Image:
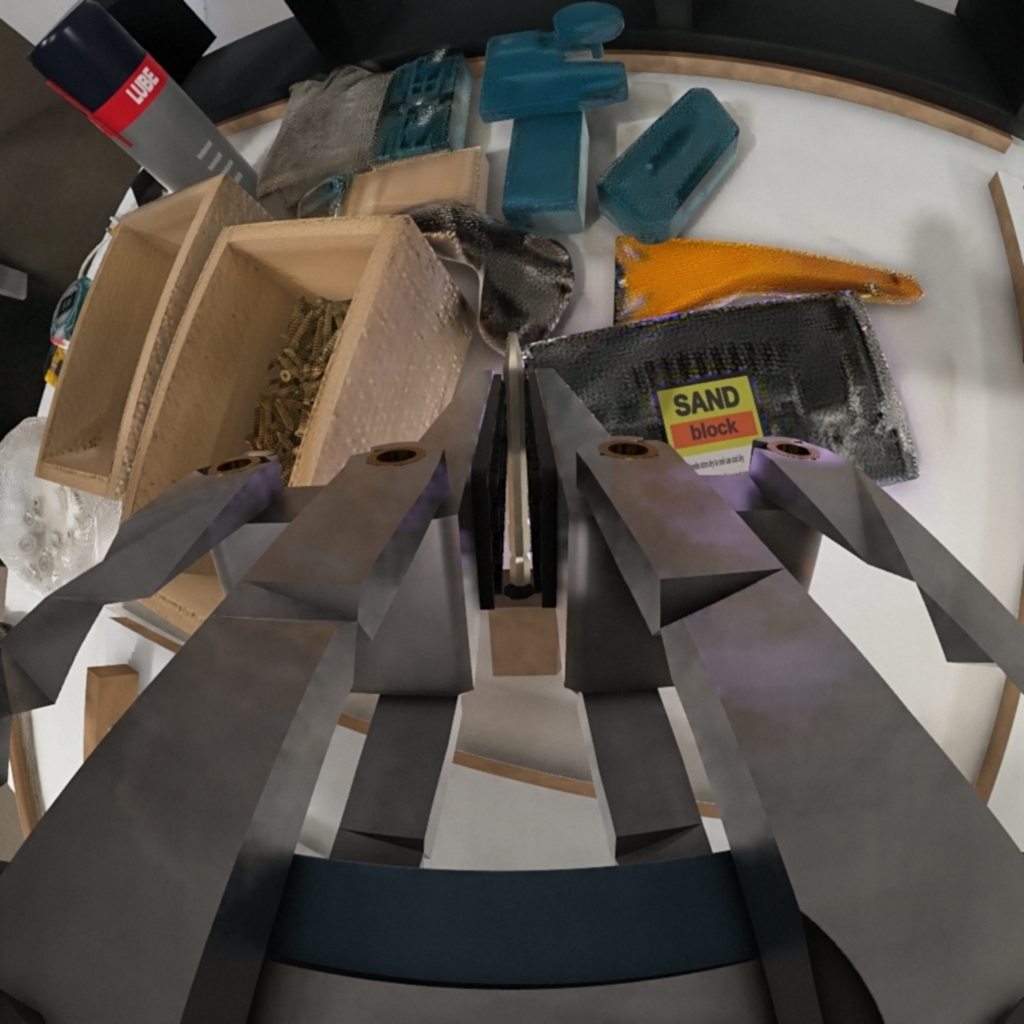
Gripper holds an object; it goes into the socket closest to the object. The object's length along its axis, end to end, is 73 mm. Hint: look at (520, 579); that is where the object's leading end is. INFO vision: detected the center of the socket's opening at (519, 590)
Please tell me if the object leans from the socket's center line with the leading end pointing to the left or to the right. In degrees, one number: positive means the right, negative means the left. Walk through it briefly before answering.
Leading end at (520, 579)
50 mm back along its center line: (515, 422)
If it were straight, that would be at (515, 417)
The difference has a component of 0.7 px to the left
At about 3.92 px/mm, that's 0.7 / 3.92 = 0.2 mm
Its tail end leans asin(0.2 / 50) = 0° that way
Final answer: 0
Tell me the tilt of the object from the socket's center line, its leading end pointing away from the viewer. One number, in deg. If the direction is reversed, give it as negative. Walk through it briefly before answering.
If it were straight, the object would be seen about 56° from end-on
It's seen about 52° from end-on
Its tail end leans 56 - 52 = 4° toward the viewer, so its leading end points away from the viewer
Final answer: 4
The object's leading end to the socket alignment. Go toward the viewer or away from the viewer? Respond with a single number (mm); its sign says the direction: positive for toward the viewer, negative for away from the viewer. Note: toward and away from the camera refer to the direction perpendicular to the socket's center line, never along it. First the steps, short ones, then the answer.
Leading end at (520, 579), socket at (519, 590)
Gap along the axis ≈ 2.1 mm
Pushed straight in, it lands at (520, 585)
Its miss has a component of 4.9 px away from the viewer
Scale that way ≈ 1.89 px/mm
Offset = 4.9 / 1.89 = 2.6 mm
Final answer: 2.6
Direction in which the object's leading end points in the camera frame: [0.03, 0.86, 0.52]
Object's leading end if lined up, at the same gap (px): (519, 584)
